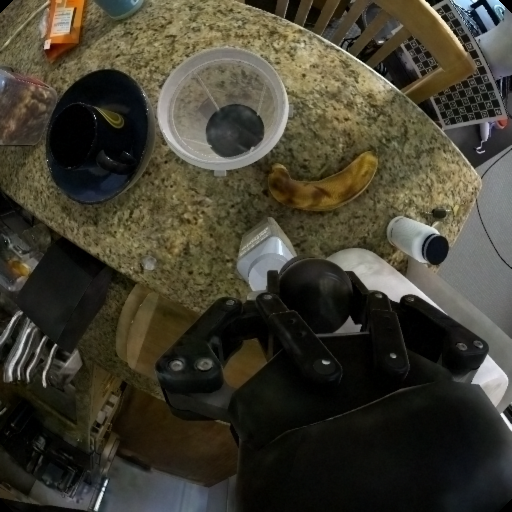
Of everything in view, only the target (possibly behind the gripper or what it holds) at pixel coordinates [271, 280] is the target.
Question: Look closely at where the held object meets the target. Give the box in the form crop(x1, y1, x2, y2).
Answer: crop(220, 200, 380, 360)
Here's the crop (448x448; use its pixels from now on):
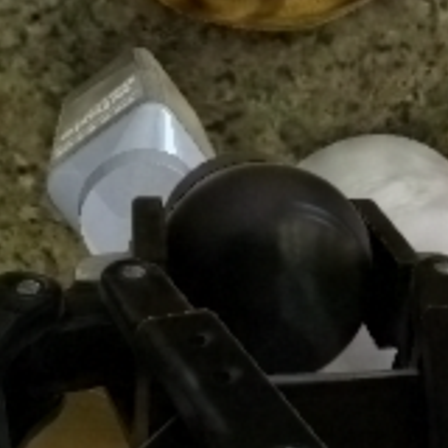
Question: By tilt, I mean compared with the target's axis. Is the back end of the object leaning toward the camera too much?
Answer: Yes
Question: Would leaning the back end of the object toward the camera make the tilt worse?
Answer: Yes
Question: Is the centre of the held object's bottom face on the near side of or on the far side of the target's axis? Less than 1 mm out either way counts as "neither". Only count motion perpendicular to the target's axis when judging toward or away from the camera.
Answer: near side
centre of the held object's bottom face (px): x=244, y=236
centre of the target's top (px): x=144, y=224
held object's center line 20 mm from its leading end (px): x=257, y=264
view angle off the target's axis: 25°
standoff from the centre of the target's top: 3.69 cm
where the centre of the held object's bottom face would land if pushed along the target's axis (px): x=222, y=186
